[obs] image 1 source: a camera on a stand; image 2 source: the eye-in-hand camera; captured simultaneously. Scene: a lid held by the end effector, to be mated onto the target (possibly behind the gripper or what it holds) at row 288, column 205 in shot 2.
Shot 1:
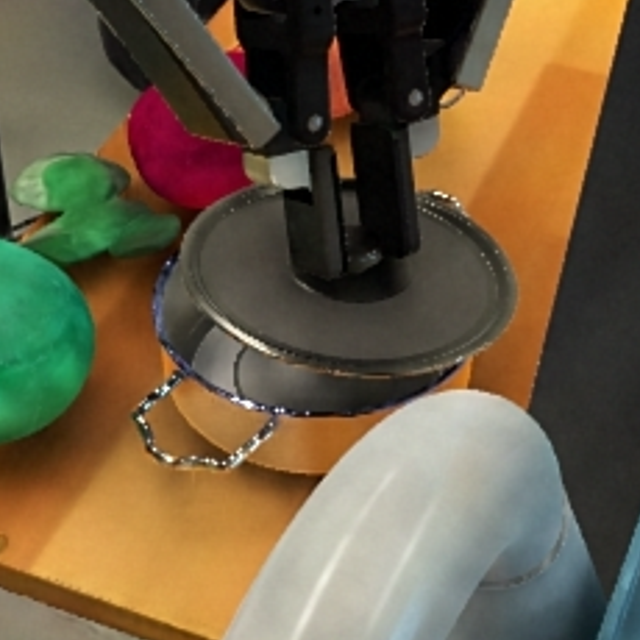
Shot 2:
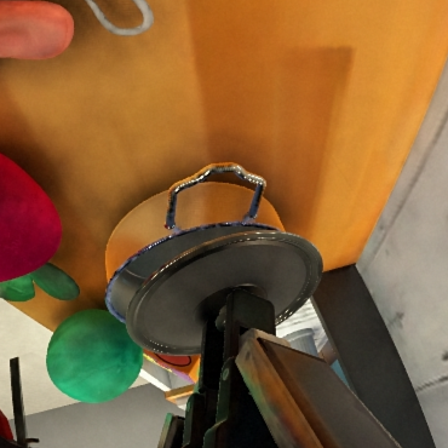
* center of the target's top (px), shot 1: [317, 299]
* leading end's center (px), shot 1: [347, 273]
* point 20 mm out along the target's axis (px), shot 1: [319, 247]
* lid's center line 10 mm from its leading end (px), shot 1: [351, 245]
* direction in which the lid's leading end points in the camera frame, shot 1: [-0.06, 0.78, 0.63]
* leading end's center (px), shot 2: [227, 302]
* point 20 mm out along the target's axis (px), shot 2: [215, 324]
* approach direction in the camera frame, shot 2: [-0.28, -0.88, 0.37]
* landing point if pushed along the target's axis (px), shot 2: [221, 282]
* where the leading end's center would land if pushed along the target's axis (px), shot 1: [346, 303]
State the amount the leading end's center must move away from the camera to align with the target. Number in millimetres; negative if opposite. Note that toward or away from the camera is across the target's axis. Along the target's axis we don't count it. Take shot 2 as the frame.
1
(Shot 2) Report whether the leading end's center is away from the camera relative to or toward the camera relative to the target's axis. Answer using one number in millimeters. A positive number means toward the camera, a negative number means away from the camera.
1
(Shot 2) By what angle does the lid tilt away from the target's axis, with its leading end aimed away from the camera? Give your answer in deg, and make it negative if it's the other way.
6
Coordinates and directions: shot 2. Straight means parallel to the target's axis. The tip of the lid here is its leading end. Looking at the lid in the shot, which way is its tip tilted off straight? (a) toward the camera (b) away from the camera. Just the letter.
b
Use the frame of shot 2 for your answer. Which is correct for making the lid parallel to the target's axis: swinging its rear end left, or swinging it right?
left
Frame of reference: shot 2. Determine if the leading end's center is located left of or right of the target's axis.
right
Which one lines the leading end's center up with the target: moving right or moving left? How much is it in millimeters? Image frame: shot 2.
9 mm left
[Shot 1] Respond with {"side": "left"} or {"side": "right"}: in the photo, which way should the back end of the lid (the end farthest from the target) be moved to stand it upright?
{"side": "left"}
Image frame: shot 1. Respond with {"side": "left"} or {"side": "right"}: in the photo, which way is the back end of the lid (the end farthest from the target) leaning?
{"side": "right"}
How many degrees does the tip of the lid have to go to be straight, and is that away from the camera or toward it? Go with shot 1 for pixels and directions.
5°, away from the camera
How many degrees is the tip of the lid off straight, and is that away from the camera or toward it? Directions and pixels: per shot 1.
5°, toward the camera
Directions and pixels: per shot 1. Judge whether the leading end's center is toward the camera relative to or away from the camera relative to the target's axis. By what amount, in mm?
1 mm toward
